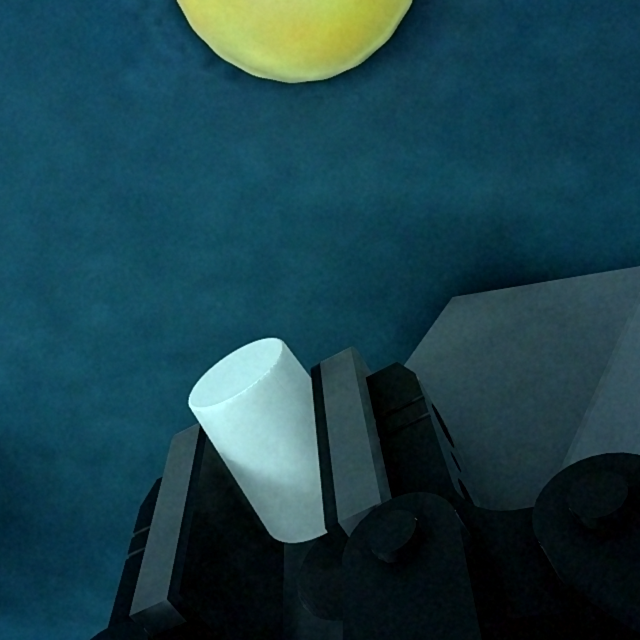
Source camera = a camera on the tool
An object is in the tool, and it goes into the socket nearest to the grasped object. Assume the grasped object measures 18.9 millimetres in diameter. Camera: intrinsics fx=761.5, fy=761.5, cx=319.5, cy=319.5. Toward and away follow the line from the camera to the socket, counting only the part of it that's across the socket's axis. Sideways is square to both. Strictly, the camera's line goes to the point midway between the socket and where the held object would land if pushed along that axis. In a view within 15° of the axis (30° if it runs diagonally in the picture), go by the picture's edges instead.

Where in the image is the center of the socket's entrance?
x=363, y=556
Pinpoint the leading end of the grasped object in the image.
x=321, y=495
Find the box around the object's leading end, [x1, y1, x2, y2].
[267, 451, 376, 544]
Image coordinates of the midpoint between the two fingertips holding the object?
x=297, y=461
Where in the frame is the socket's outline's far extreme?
x=338, y=520
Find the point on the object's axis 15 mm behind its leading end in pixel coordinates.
x=269, y=421
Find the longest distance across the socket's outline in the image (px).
153 px
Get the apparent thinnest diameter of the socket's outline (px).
96 px
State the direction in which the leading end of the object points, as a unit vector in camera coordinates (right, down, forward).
[0.49, 0.79, 0.35]
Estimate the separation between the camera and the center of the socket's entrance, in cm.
11.9 cm
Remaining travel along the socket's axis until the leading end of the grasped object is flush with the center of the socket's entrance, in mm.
9.1 mm
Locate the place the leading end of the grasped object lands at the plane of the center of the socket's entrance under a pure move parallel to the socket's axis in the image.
x=349, y=537
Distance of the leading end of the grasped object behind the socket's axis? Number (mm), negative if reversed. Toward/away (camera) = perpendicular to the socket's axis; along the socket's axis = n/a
+5.7
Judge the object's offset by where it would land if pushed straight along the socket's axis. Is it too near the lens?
No
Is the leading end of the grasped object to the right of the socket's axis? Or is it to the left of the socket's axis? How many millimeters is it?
left, 0.1 mm
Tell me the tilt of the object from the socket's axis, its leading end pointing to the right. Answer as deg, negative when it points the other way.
0
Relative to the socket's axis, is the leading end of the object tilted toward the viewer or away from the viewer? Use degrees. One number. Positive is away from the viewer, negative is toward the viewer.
0
